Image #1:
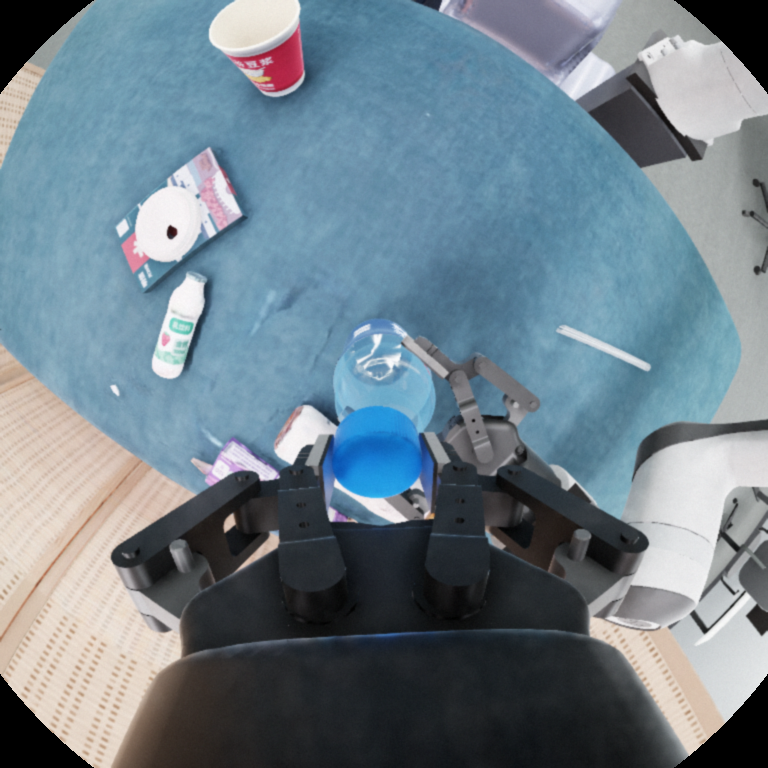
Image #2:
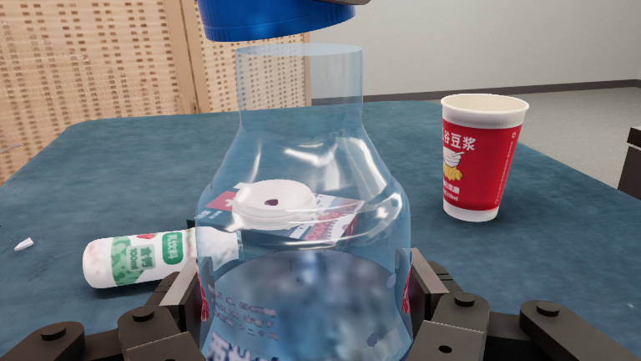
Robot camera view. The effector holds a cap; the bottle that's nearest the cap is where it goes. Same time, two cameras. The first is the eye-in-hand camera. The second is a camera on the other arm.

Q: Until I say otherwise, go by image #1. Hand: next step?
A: Tilt the cap's rear end 9° toward the viewer, pivoting on its leading end. Shift the cap 7.2 mm to the right. Then slide it straight on.

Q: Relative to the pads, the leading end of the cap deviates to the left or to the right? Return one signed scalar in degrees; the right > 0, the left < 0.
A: 0
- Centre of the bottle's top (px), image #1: [390, 435]
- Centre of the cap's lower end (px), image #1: [376, 441]
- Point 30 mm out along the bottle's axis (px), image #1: [395, 468]
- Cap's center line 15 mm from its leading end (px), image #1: [377, 461]
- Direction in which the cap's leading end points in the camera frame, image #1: [-0.04, -0.47, 0.88]
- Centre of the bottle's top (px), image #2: [298, 48]
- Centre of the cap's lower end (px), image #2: [281, 24]
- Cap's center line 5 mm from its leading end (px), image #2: [277, 5]
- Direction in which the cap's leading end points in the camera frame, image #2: [0.14, 0.87, 0.46]
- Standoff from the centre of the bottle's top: 5.6 mm
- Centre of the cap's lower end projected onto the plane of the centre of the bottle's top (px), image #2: [282, 46]
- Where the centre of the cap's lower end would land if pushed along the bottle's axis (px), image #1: [376, 435]

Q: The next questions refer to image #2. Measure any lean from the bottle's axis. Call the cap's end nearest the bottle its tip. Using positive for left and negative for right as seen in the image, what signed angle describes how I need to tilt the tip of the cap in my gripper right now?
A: 7°
